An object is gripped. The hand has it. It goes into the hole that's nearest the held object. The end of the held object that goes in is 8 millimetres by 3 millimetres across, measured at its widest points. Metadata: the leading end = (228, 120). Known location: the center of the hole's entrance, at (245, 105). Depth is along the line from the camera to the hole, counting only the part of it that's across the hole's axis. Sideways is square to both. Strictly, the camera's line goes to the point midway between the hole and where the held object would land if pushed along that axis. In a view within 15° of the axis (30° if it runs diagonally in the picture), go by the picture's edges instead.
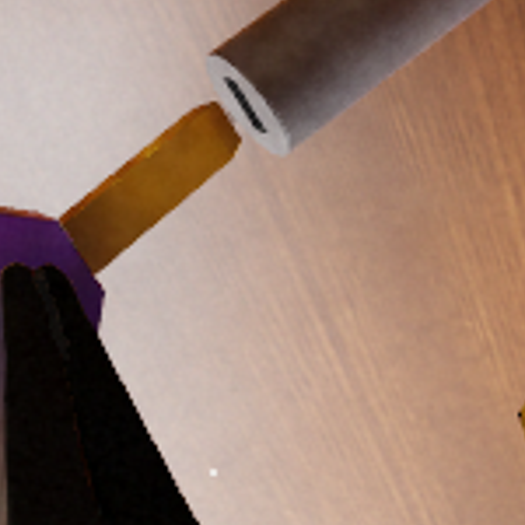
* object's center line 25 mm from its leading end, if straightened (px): (77, 232)
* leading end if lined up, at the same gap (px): (218, 125)
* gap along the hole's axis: 4.8 mm
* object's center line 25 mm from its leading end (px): (86, 238)

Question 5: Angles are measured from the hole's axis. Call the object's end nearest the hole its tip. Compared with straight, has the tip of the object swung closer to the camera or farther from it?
farther

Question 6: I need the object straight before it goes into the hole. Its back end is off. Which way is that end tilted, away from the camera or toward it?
Toward the camera.
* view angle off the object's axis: 68°

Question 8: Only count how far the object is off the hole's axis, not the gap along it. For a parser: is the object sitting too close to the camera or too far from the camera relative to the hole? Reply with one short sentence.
It is too close to the camera.

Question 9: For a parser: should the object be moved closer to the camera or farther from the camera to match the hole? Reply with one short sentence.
It should be moved farther from the camera.
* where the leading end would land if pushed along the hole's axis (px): (256, 99)

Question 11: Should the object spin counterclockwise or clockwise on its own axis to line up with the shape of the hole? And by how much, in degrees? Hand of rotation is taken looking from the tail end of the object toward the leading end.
counterclockwise, 3°
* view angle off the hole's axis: 74°

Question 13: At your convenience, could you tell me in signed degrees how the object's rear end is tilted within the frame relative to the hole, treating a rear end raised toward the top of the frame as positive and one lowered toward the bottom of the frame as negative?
-3°

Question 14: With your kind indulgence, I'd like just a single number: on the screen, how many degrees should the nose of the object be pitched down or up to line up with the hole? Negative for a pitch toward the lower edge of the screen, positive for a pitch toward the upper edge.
-3°
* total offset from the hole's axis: 5.9 mm
